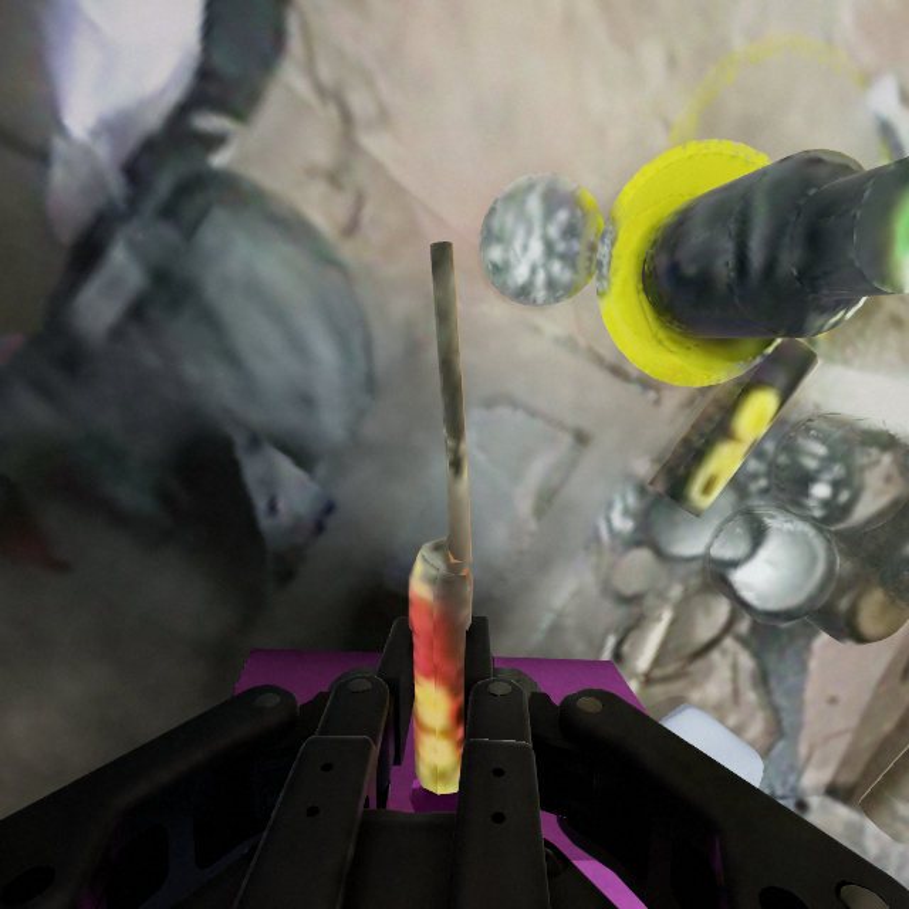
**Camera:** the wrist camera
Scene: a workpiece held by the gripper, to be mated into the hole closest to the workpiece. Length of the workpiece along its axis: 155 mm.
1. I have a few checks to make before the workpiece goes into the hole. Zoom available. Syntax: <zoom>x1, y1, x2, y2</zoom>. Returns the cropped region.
<zoom>270, 519, 660, 909</zoom>
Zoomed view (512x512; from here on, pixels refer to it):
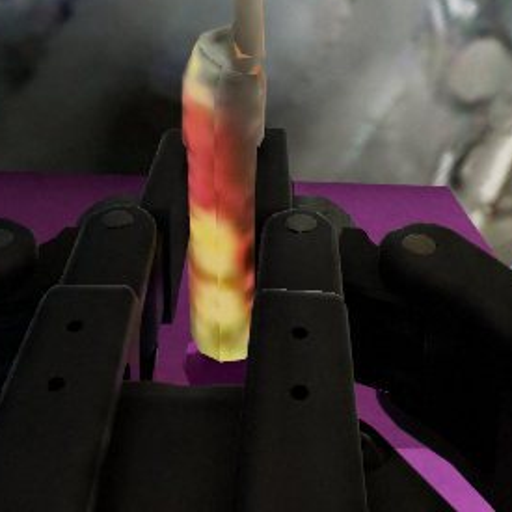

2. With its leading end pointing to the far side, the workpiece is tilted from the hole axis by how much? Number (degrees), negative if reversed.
+2

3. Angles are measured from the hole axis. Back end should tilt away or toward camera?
away

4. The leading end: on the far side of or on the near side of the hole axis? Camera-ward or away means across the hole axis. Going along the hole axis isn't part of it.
near side

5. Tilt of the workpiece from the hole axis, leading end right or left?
right

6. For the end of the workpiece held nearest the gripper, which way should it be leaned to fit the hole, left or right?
right
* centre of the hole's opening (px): (221, 364)
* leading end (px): (229, 329)
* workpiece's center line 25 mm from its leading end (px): (225, 238)
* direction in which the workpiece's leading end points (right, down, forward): [0.02, 0.97, 0.23]
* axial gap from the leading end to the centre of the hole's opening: 13.9 mm
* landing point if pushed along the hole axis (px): (222, 378)
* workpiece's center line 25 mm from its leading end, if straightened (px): (241, 237)
